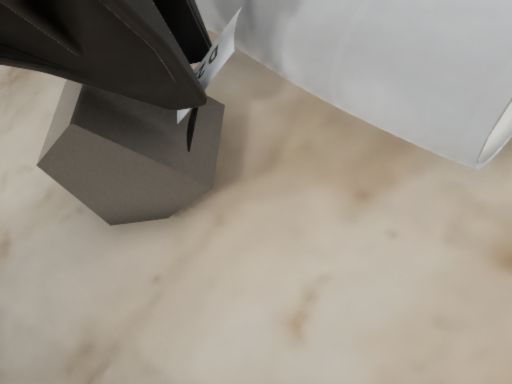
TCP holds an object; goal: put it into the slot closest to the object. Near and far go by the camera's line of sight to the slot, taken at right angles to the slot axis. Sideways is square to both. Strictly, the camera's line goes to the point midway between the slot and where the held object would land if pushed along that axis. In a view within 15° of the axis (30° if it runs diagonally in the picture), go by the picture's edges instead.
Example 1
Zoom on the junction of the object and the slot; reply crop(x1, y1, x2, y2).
crop(60, 0, 260, 200)
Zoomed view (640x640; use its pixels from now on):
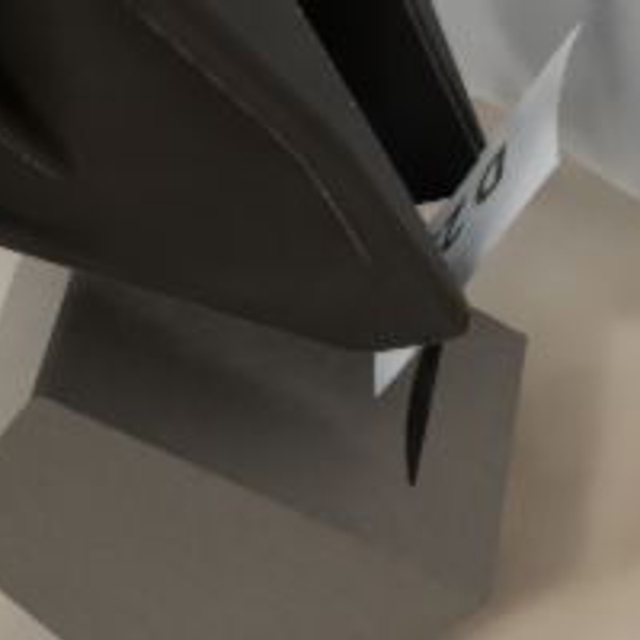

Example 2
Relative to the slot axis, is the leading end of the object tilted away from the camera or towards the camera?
Away

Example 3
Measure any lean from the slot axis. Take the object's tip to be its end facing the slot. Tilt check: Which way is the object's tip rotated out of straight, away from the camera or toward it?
The tip is rotated 2° away from the camera.

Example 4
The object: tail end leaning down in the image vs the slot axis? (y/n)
No

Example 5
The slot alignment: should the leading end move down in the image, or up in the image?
Down

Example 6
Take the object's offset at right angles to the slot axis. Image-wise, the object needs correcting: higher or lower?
Lower

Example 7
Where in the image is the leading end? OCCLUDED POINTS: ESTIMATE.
(380, 327)

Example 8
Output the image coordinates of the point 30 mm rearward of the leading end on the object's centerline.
(520, 141)

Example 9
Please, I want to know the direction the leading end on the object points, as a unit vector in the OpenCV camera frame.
[-0.52, 0.42, 0.75]

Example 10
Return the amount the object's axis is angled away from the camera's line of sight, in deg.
43°

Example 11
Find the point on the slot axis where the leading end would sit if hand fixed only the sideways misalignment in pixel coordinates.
(432, 393)

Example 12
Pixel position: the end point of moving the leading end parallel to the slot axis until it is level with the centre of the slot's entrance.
(367, 339)
